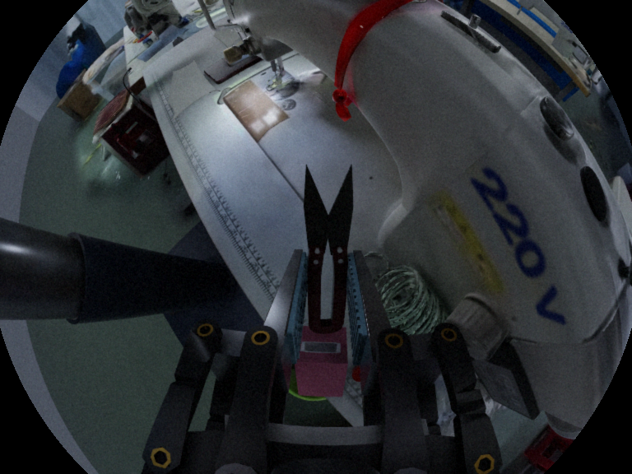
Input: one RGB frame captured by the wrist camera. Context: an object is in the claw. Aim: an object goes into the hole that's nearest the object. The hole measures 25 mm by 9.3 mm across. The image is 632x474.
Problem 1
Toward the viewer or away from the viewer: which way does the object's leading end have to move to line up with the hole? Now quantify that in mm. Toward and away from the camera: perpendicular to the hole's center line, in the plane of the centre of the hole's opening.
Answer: 0.1 mm away
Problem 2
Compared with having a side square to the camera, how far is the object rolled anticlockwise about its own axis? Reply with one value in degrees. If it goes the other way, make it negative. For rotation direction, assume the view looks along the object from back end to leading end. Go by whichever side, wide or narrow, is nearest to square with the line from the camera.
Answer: 6
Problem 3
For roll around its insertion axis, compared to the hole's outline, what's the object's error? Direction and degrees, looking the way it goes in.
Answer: Counterclockwise 7°
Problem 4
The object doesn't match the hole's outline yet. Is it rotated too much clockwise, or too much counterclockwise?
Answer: It's rotated too much counterclockwise.
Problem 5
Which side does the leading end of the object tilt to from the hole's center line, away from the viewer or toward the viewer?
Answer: Away
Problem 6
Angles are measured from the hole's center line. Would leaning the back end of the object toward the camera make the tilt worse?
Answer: Yes
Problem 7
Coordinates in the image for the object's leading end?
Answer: (325, 330)
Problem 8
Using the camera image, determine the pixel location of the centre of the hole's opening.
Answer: (320, 347)
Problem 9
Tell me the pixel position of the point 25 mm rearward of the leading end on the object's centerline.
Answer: (326, 304)
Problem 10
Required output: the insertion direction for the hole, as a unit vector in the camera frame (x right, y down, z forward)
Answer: [0.00, 0.93, 0.37]
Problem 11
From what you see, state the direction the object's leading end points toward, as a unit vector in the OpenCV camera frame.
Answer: [0.00, 0.91, 0.42]
